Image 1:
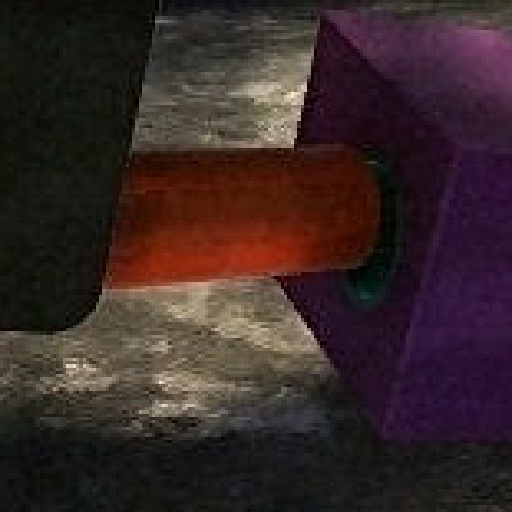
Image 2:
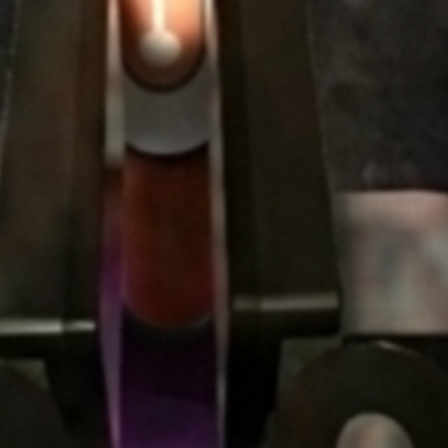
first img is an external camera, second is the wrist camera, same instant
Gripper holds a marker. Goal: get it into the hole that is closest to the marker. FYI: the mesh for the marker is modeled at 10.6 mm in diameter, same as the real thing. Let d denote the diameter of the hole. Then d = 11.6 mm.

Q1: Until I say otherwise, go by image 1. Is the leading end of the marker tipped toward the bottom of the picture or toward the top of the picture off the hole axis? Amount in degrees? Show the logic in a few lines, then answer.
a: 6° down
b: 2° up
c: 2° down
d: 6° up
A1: Leading end at x=348, y=207
20 mm back along its center line: x=124, y=220
If it were straight, that would be at x=110, y=190
The difference has a component of 28.8 px toward the bottom of the picture
At about 13.03 px/mm, that's 28.8 / 13.03 = 2.2 mm
Its tail end leans asin(2.2 / 20) = 6° that way, so its leading end points toward the top of the picture
=> d
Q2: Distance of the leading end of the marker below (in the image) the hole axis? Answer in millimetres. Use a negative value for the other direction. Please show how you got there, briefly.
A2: Leading end at x=348, y=207, hole at x=368, y=229
Gap along the axis ≈ 2.0 mm
Pushed straight in, it lands at x=370, y=208
Its miss has a component of 21.3 px toward the top of the picture
Scale that way ≈ 11.95 px/mm
Offset = 21.3 / 11.95 = 1.8 mm
=> -1.8
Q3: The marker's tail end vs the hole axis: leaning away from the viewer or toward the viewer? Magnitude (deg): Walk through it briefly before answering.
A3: If it were straight, the marker would be seen about 67° from end-on
It's seen about 58° from end-on
Its tail end leans 67 - 58 = 9° toward the viewer, so its leading end points away from the viewer
=> 9° toward
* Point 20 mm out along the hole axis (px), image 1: x=133, y=214
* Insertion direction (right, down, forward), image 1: [0.88, 0.00, 0.48]
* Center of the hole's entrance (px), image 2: x=165, y=281
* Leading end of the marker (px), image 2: x=172, y=285
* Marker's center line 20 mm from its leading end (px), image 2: x=167, y=142
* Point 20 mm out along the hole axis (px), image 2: x=199, y=152
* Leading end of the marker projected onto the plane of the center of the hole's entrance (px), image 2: x=168, y=297
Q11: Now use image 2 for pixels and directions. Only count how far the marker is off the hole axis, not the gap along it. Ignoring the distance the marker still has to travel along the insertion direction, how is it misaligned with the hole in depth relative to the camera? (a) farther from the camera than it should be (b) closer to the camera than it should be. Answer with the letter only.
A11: b
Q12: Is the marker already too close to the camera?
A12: Yes
